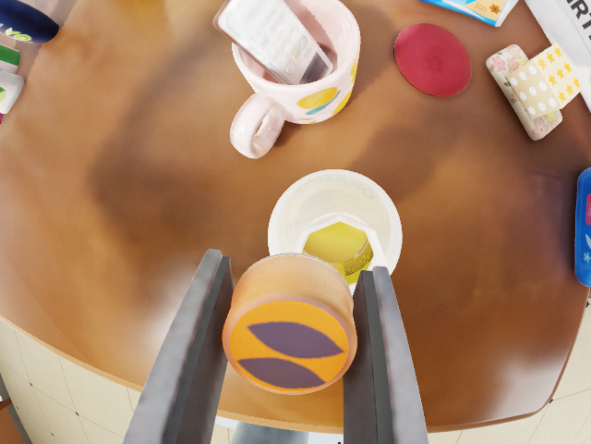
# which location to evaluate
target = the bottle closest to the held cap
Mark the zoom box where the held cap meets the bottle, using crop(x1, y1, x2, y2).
crop(160, 154, 450, 444)
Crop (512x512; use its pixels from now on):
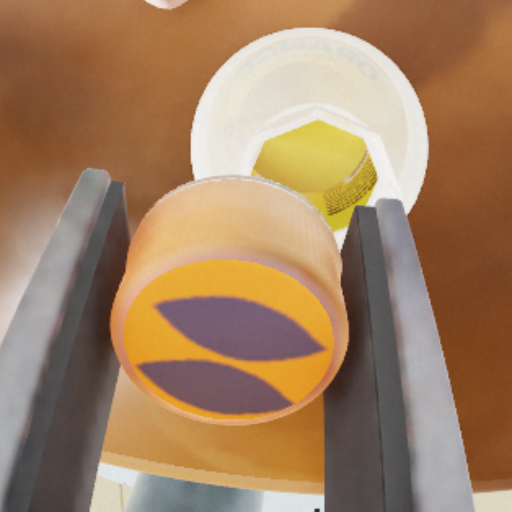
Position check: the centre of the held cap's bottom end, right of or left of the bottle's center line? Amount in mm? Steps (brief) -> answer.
Leading end at (234, 271), bottle at (317, 197)
Gap along the axis ≈ 5.7 mm
Pushed straight on, it lands at (238, 259)
Its miss has a component of 69.5 px left
Scale that way ≈ 5.98 px/mm
Offset = 69.5 / 5.98 = 11.6 mm
=> left, 11.6 mm
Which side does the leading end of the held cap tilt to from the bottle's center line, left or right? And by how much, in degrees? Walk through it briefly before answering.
Leading end at (234, 271)
10 mm back along its center line: (231, 306)
If it were straight, that would be at (226, 297)
The difference has a component of 6.4 px right
At about 6.99 px/mm, that's 6.4 / 6.99 = 0.9 mm
Its rear end leans asin(0.9 / 10) = 5° that way, so its leading end points left
=> left, 5 deg
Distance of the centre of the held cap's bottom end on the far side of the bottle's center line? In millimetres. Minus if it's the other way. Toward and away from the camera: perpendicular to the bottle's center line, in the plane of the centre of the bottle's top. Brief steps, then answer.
Leading end at (234, 271), bottle at (317, 197)
Gap along the axis ≈ 5.7 mm
Pushed straight on, it lands at (238, 259)
Its miss has a component of 72.2 px farther from the camera
Scale that way ≈ 5.68 px/mm
Offset = 72.2 / 5.68 = 12.7 mm
=> 12.7
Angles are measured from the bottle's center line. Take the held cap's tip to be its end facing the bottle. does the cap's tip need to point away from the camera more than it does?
yes
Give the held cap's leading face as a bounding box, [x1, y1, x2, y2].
[131, 173, 340, 352]
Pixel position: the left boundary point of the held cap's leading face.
(130, 259)
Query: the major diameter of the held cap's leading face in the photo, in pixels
209 px
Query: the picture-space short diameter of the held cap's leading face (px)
178 px
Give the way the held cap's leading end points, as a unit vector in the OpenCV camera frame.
[0.04, -0.24, 0.97]
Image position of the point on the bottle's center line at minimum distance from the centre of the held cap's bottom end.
(318, 206)
